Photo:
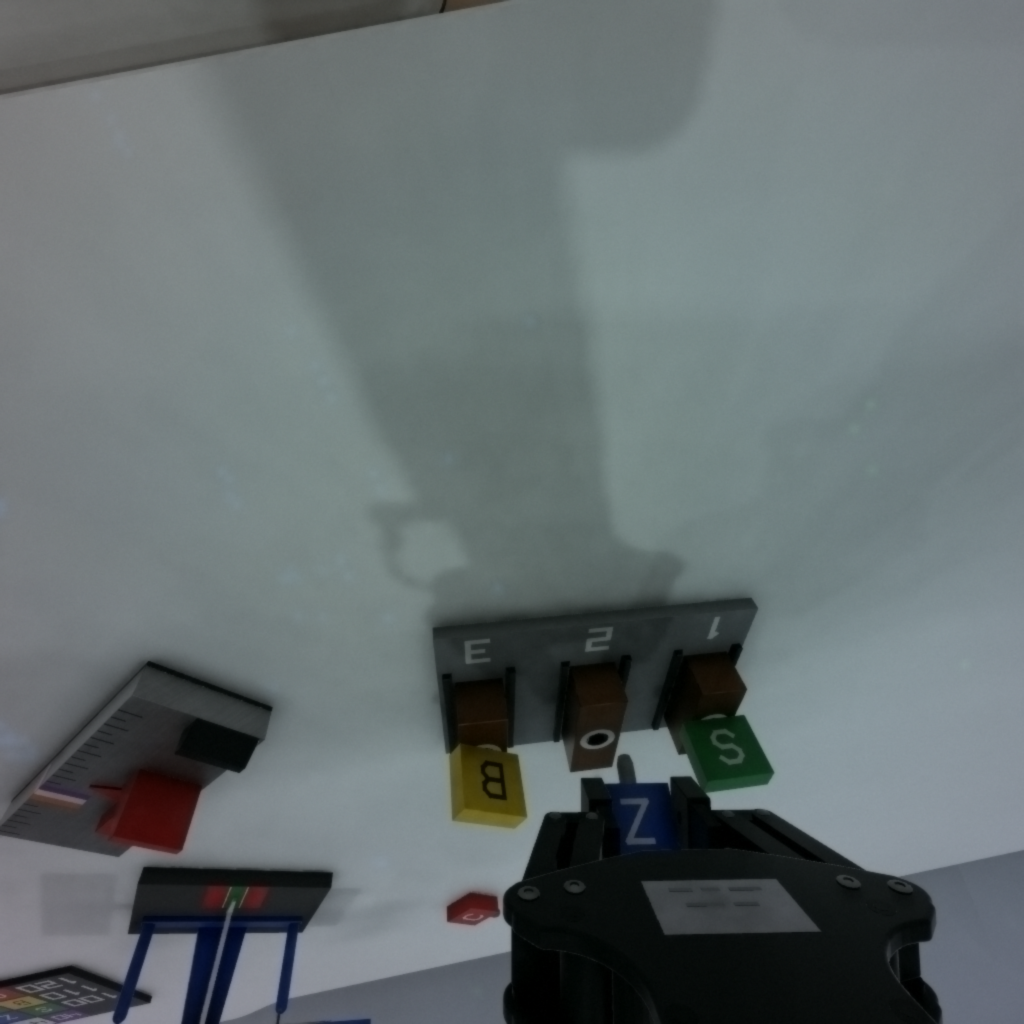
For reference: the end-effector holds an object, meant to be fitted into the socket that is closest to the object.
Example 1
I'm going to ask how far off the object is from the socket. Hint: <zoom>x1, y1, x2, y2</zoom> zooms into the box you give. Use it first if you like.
<zoom>520, 670, 720, 870</zoom>
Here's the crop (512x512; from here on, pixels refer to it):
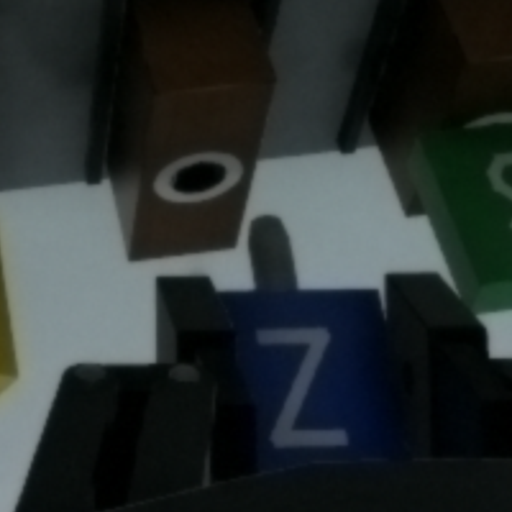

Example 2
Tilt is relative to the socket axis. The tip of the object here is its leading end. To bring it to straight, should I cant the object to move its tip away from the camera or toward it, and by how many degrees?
Tip away from the camera, 4°

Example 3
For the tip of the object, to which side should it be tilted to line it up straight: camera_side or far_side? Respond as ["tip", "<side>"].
["tip", "far_side"]

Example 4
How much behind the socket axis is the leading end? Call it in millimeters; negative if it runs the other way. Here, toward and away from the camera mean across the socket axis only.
-7.3

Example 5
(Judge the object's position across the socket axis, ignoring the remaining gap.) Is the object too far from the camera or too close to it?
Too close to the camera, by 7.3 mm.

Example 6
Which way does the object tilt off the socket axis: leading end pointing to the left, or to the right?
right

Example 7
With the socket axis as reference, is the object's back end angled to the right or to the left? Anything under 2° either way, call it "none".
left

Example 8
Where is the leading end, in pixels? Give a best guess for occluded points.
(265, 220)

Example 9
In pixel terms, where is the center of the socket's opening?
(198, 177)

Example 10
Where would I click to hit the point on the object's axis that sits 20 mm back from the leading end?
(290, 372)

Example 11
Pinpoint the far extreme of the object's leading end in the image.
(267, 227)

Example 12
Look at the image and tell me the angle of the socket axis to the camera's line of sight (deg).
62

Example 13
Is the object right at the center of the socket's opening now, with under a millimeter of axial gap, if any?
no

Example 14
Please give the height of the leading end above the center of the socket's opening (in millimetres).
12.6

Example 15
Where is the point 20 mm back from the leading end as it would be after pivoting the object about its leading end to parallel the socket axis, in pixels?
(309, 364)

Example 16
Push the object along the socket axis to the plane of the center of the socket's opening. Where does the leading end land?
(240, 140)
